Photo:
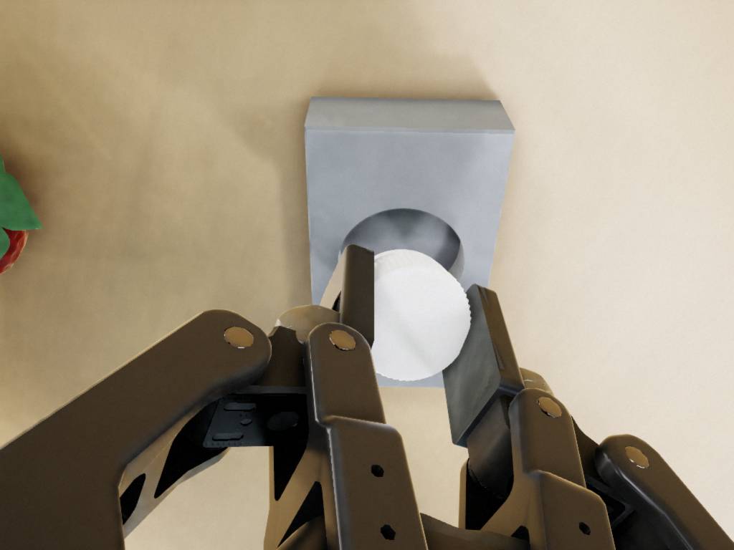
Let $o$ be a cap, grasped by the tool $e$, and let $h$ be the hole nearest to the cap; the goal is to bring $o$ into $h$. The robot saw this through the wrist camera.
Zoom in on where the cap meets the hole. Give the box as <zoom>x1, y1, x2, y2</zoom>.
<zoom>240, 140, 510, 410</zoom>
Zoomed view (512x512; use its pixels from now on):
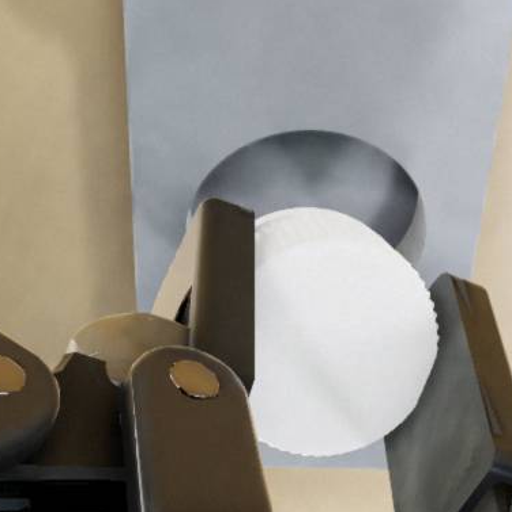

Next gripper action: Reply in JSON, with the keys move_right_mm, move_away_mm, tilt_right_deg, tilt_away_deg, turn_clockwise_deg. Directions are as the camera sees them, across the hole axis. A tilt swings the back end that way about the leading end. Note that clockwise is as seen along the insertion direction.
{"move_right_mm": 1.4, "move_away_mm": -2.9, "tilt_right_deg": -11, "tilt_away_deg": 22, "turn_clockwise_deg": 0}

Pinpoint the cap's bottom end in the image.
(302, 315)

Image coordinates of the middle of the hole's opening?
(305, 235)

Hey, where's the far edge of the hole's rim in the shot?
(312, 327)

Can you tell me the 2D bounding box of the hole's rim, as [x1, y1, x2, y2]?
[185, 129, 426, 327]

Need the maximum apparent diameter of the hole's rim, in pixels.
240 px

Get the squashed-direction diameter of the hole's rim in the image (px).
196 px

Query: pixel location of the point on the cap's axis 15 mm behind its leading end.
(325, 345)

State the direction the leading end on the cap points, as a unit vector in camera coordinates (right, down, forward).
[-0.15, -0.21, 0.97]

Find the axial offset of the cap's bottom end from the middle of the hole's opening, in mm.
15.8 mm

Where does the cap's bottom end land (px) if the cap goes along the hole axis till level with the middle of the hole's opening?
(298, 251)

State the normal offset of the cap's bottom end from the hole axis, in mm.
3.2 mm
